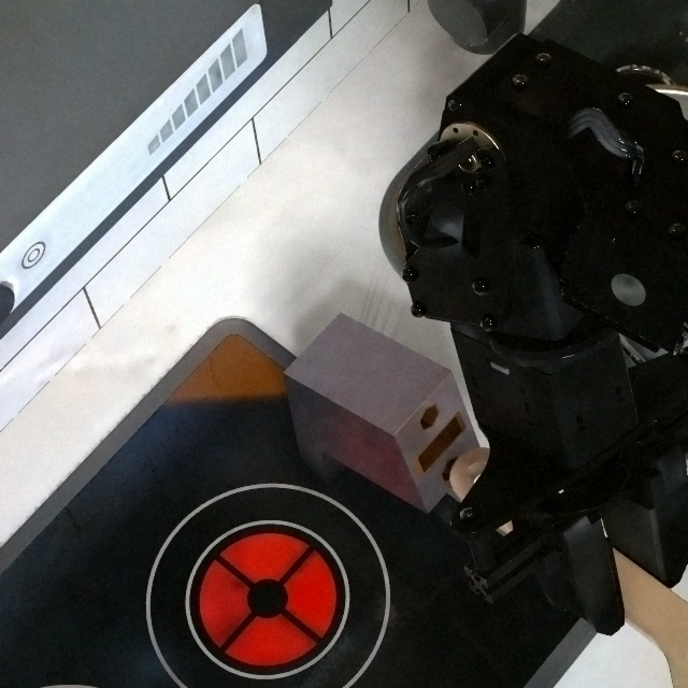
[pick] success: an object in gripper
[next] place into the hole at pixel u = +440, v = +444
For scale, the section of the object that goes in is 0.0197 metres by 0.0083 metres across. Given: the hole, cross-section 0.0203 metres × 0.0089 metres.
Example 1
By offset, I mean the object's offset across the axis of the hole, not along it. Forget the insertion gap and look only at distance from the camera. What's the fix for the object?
Move it toward the camera.
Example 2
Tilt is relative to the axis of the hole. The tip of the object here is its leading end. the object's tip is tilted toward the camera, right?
no
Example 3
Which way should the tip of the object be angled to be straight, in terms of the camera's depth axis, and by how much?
Toward the camera, 2.2°
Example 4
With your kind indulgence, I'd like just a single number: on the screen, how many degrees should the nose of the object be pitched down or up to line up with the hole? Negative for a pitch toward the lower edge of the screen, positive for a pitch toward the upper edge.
-6.7°
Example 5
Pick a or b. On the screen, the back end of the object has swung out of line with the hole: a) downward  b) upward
a
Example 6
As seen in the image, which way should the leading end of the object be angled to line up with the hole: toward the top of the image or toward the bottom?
bottom
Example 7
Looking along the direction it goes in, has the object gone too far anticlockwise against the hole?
Yes
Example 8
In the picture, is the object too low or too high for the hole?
It's too low in the picture.
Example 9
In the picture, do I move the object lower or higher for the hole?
Move it higher in the picture.
